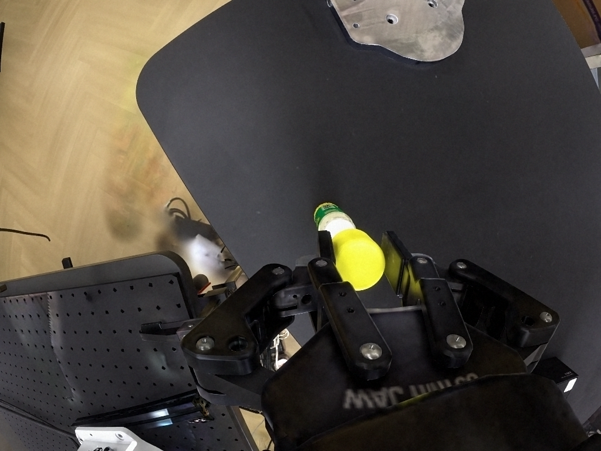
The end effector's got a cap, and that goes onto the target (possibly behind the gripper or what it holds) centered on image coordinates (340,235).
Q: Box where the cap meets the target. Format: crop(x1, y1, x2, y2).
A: crop(290, 210, 390, 310)
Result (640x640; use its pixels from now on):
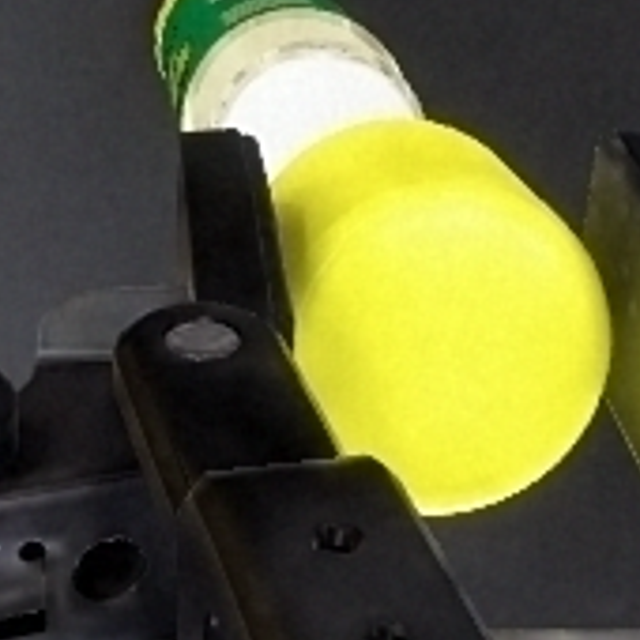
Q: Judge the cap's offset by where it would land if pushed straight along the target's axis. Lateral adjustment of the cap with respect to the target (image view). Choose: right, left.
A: Left
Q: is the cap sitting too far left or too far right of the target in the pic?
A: too far right
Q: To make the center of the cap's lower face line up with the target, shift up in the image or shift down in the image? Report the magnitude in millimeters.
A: up, 5 mm
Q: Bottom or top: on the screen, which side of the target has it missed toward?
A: bottom
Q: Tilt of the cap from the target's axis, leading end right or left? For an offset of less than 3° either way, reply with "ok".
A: ok
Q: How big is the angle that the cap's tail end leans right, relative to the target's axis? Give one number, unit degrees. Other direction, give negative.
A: 0
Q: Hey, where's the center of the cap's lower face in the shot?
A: [392, 268]
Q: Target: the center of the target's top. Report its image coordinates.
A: [322, 159]
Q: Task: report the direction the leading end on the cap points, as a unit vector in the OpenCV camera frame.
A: [0.01, -0.17, 0.98]
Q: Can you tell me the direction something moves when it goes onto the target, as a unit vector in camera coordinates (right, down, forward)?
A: [0.01, -0.16, 0.99]
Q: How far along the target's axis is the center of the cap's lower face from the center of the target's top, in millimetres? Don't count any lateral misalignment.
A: Unclear when looking along the axis: probably 17 to 39 mm. A look from the side would help.
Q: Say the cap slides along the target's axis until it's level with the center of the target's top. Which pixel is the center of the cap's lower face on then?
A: [349, 202]
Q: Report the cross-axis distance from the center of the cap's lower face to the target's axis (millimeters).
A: 6 mm
